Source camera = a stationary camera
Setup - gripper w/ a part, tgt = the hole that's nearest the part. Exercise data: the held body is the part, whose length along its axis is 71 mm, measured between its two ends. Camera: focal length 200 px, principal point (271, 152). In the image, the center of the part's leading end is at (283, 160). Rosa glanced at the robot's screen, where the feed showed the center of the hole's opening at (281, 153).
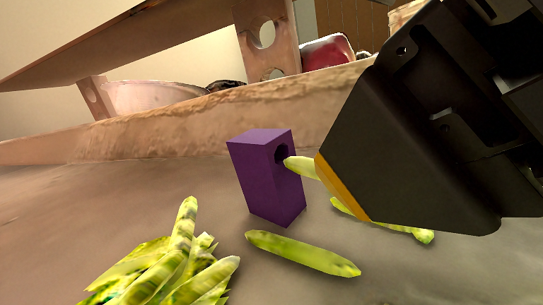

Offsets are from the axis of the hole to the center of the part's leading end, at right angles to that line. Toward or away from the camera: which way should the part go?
Toward the camera

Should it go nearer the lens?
Yes

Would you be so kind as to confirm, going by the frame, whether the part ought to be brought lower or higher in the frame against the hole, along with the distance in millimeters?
Higher, 5 mm

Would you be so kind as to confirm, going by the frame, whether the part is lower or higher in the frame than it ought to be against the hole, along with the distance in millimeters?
Lower, 5 mm
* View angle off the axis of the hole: 50°
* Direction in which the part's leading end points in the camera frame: [-0.76, -0.19, 0.62]
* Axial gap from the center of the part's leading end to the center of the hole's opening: 1 mm
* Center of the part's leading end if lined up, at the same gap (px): (282, 154)
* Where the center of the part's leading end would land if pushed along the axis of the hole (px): (282, 160)
